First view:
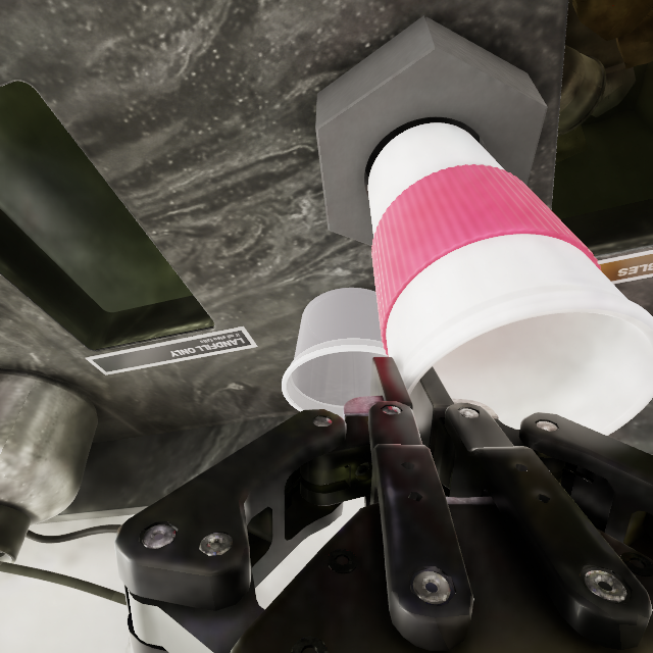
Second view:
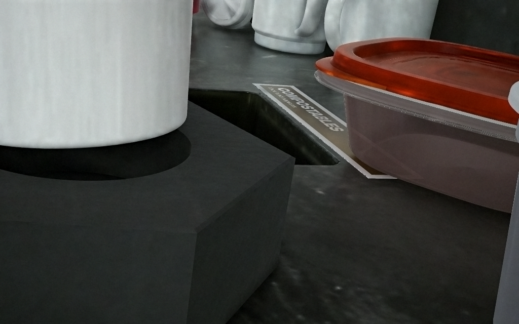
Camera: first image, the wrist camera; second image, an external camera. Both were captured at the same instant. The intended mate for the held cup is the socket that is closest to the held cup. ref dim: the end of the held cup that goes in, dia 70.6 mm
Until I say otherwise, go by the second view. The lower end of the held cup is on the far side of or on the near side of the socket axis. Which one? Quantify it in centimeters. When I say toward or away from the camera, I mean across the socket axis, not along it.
0.04 cm to the near side
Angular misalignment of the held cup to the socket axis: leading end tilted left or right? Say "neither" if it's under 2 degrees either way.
right
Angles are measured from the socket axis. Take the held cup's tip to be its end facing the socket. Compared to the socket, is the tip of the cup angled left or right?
Right.
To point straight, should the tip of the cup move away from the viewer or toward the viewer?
away
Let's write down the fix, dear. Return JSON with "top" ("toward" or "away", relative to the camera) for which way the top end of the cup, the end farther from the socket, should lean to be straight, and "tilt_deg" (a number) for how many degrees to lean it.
{"top": "toward", "tilt_deg": 5}
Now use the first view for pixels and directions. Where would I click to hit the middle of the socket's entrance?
[425, 176]
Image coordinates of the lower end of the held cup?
[425, 180]
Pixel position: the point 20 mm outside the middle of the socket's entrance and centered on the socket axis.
[429, 196]
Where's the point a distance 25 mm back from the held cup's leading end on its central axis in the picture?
[435, 202]
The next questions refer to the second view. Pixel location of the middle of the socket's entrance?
[77, 136]
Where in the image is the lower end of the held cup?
[77, 122]
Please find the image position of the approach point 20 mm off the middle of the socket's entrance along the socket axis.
[80, 74]
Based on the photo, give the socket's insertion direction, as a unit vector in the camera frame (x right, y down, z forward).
[-0.14, 0.93, 0.34]
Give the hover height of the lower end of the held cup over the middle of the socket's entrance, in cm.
0.46
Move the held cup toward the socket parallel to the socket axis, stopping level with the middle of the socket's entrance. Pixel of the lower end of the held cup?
[76, 136]
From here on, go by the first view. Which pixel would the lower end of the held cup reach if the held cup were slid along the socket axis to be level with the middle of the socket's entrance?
[424, 176]
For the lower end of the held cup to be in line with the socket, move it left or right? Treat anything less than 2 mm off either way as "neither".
neither
